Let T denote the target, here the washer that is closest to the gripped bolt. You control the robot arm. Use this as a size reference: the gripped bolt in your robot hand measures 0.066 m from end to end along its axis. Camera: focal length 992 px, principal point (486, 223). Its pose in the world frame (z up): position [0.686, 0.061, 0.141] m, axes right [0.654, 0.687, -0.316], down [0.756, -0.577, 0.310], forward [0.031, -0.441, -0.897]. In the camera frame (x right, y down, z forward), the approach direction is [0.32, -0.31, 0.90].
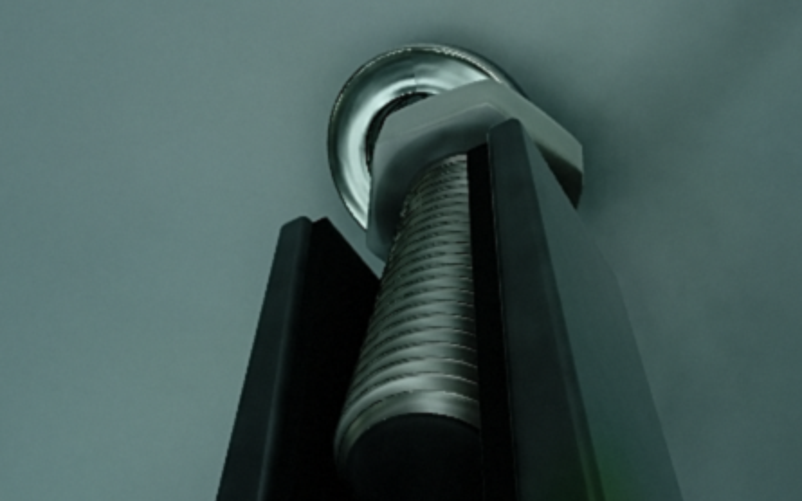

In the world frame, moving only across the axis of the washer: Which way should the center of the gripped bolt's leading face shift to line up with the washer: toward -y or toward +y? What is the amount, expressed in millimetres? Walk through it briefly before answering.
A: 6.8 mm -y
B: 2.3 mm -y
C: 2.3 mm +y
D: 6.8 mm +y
Move to the right ≈ -10.2 mm, along [0.69, 0.72, 0.00]
Move toward the bottom of the picture ≈ -0.8 mm, along [0.72, -0.69, 0.00]
y: -10.2 × 0.72 + -0.8 × -0.69 = -6.8 mm
Answer: A
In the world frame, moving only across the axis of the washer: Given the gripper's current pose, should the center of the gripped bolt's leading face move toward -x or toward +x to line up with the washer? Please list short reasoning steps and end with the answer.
Move to the right ≈ -10.2 mm, along [0.69, 0.72, 0.00]
Move toward the bottom of the picture ≈ -0.8 mm, along [0.72, -0.69, 0.00]
x: -10.2 × 0.69 + -0.8 × 0.72 = -7.6 mm
Answer: -x
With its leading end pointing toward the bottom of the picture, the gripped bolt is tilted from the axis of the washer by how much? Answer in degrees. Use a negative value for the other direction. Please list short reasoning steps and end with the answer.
Leading end at (477, 178)
50 mm back along its center line: (444, 376)
If it were straight, that would be at (326, 303)
The difference has a component of 64.7 px toward the bottom of the picture
At about 8.44 px/mm, that's 64.7 / 8.44 = 7.7 mm
Its rear end leans asin(7.7 / 50) = 9° that way, so its leading end points toward the top of the picture
Answer: -9
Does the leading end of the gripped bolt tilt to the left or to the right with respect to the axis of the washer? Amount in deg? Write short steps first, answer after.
Leading end at (477, 178)
50 mm back along its center line: (444, 376)
If it were straight, that would be at (326, 303)
The difference has a component of 108.9 px to the right
At about 8.64 px/mm, that's 108.9 / 8.64 = 12.6 mm
Its rear end leans asin(12.6 / 50) = 15° that way, so its leading end points to the left
Answer: Left, 15 degrees
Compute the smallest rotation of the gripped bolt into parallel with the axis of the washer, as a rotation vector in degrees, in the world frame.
[4, -17, 0]
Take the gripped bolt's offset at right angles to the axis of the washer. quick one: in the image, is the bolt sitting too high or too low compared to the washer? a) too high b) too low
b
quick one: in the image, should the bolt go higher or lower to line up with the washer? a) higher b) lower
a
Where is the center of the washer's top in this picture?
(427, 159)
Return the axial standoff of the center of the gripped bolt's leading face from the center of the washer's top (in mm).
5.1 mm
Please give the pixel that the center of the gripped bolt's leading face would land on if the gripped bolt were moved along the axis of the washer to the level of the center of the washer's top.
(488, 169)
